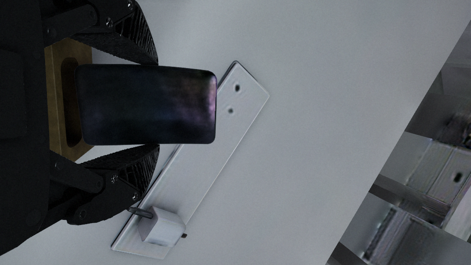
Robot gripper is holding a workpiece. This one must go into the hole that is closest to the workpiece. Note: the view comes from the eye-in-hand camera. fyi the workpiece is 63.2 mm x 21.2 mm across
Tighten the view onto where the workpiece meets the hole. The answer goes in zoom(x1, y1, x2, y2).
zoom(10, 20, 250, 260)
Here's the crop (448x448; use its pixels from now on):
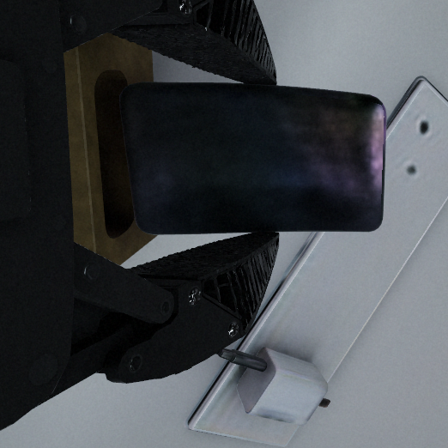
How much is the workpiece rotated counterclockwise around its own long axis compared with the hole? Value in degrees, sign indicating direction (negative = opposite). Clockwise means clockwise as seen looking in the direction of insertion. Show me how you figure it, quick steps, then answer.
Across its leading end, its midline runs from (121, 89) to (136, 220)
Matched to the hole, that would run from (120, 89) to (136, 220)
So it's rolled about 1° clockwise
=> -1
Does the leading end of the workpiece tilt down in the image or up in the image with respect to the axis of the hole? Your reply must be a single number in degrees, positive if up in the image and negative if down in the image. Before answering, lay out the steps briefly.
Leading end at (129, 157)
50 mm back along its center line: (258, 160)
If it were straight, that would be at (256, 168)
The difference has a component of 8.0 px up in the image
At about 2.36 px/mm, that's 8.0 / 2.36 = 3.4 mm
Its tail end leans asin(3.4 / 50) = 4° that way, so its leading end points down in the image
=> -4
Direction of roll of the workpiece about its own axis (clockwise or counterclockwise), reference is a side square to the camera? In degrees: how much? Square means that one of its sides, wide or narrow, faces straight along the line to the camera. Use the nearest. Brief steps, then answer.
Across its leading end, its midline runs from (121, 89) to (136, 220)
Square to the camera, that would run from (126, 90) to (131, 223)
So it's rolled about 10° counterclockwise
=> 10° counterclockwise
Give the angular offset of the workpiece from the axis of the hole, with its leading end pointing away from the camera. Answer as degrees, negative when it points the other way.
-3
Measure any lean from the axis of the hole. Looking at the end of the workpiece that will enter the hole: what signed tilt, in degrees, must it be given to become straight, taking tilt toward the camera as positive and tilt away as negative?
-3°
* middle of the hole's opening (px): (117, 155)
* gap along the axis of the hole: 4.5 mm
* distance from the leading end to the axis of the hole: 0.3 mm
